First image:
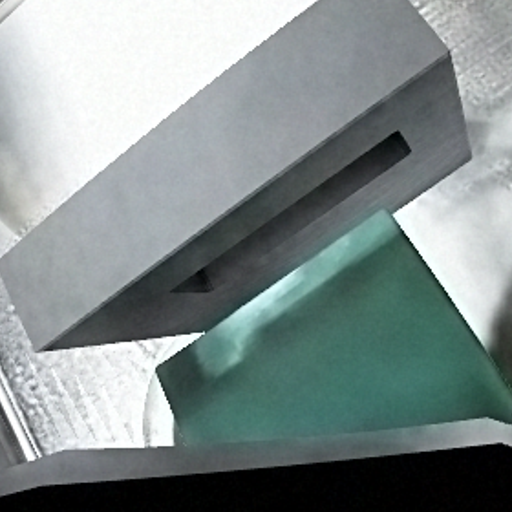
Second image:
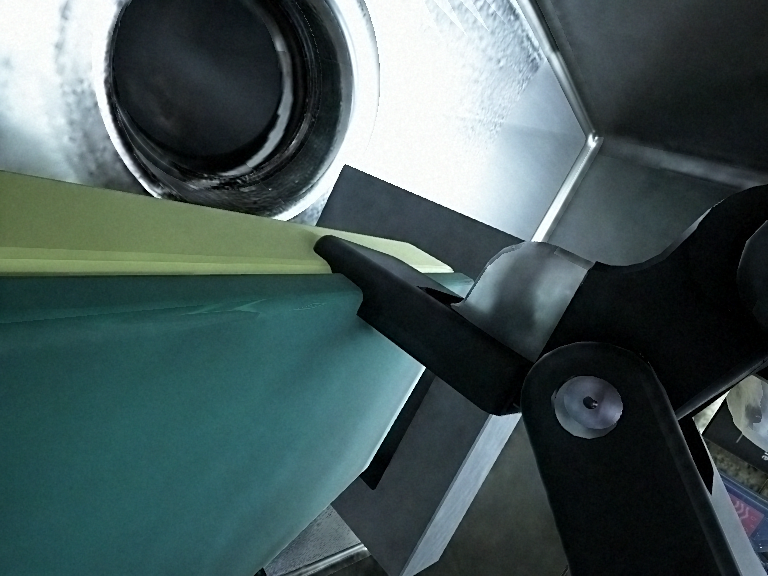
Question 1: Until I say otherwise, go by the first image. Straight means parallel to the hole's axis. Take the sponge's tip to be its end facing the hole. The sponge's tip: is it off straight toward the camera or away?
Away, by 19°.
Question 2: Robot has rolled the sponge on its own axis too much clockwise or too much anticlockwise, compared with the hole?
clockwise
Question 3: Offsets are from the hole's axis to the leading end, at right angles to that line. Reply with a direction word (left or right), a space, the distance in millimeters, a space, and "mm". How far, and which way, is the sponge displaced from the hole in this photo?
left 14 mm
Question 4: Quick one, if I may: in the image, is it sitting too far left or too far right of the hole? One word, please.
left
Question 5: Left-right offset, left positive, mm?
14 mm
